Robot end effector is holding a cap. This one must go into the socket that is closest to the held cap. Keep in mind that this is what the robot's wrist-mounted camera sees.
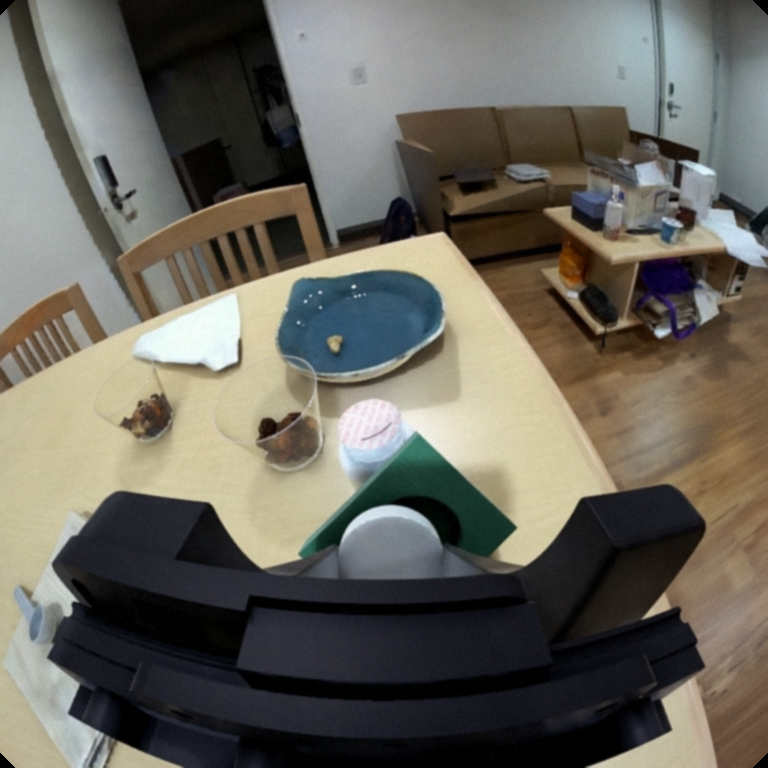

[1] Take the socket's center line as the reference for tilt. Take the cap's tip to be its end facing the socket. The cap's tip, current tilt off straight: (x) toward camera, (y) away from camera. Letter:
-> y

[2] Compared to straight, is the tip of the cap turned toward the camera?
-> No

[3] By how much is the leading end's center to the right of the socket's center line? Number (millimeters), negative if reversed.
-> -11
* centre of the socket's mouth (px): (414, 541)
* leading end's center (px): (390, 552)
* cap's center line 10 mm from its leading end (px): (390, 560)
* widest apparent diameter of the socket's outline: 98 px
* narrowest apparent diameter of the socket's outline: 87 px
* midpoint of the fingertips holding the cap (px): (388, 552)
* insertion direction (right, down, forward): [0.02, 0.04, 1.00]
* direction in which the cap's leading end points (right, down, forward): [0.00, 0.09, 1.00]
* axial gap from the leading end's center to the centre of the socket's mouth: 11 mm
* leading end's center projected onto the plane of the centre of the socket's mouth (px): (390, 542)
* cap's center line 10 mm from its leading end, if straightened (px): (390, 561)
